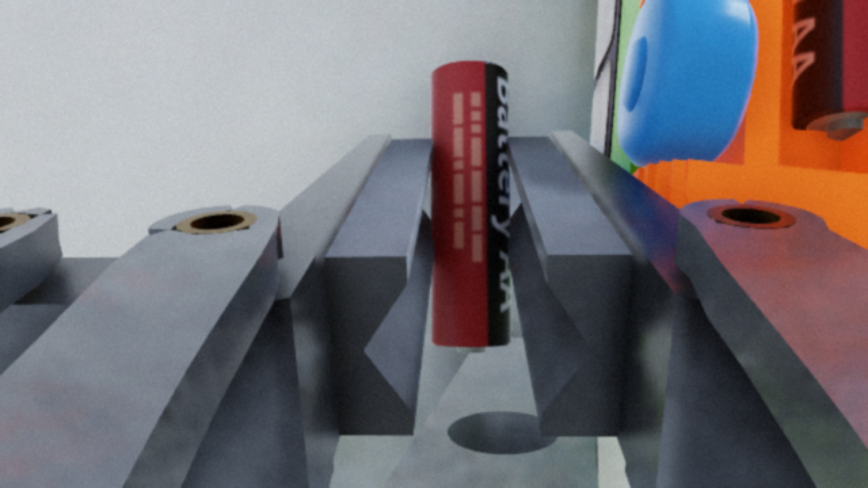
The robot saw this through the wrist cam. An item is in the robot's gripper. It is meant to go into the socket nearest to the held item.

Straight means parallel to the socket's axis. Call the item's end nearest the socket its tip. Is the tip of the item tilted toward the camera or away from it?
toward

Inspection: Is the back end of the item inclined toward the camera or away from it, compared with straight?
The back end is inclined 12° away from the camera.

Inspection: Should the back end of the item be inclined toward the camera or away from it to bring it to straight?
The back end should be inclined 12° toward the camera.

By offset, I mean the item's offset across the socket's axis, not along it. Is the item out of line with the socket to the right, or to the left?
left

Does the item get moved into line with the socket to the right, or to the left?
right

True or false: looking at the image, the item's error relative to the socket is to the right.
False

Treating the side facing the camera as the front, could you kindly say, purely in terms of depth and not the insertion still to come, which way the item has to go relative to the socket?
Toward the front

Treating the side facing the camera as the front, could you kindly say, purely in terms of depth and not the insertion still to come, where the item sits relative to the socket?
Behind it

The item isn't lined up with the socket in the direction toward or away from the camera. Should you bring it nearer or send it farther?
Nearer
